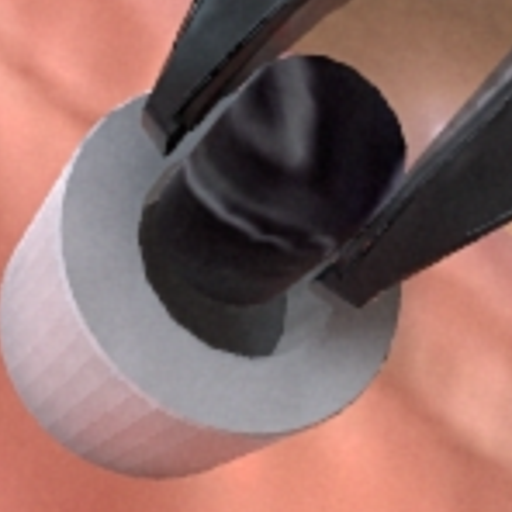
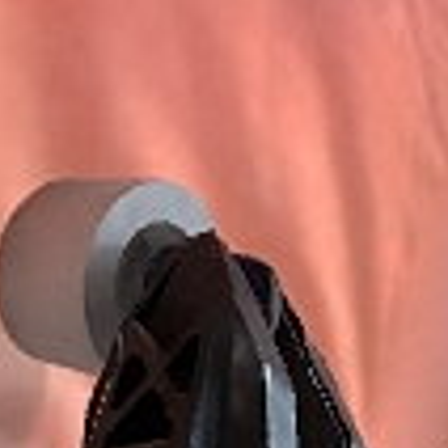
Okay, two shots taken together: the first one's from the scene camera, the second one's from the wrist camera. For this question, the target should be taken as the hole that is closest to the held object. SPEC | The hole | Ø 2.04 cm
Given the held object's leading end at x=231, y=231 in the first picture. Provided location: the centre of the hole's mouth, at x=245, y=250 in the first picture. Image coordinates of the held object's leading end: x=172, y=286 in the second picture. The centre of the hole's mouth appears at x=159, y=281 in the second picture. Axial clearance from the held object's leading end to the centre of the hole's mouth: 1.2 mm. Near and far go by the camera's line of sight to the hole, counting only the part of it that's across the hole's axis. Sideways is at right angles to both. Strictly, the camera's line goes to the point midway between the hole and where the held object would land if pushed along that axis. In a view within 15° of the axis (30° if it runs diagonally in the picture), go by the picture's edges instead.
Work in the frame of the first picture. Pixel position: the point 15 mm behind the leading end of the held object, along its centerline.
x=311, y=152

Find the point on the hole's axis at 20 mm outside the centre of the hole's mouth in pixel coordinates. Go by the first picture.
x=355, y=157

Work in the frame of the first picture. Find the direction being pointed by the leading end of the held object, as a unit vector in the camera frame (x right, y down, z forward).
[-0.48, 0.34, 0.81]

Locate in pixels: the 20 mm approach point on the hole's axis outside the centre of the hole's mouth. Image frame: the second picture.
x=250, y=293

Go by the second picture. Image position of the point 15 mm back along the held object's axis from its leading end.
x=238, y=301

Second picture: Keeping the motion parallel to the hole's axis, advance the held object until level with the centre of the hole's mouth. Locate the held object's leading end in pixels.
x=168, y=285

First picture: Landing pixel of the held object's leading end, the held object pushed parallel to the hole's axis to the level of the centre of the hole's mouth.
x=226, y=235

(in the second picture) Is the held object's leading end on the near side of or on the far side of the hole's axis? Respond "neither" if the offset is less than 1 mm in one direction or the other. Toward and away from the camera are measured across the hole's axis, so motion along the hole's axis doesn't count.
Far side

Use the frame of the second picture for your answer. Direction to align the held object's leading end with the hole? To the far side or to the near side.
Near side

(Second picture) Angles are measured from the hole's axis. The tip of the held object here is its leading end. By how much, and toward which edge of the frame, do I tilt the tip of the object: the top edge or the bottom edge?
3° toward the bottom edge

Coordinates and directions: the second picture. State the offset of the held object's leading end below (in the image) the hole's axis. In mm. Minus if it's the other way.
0
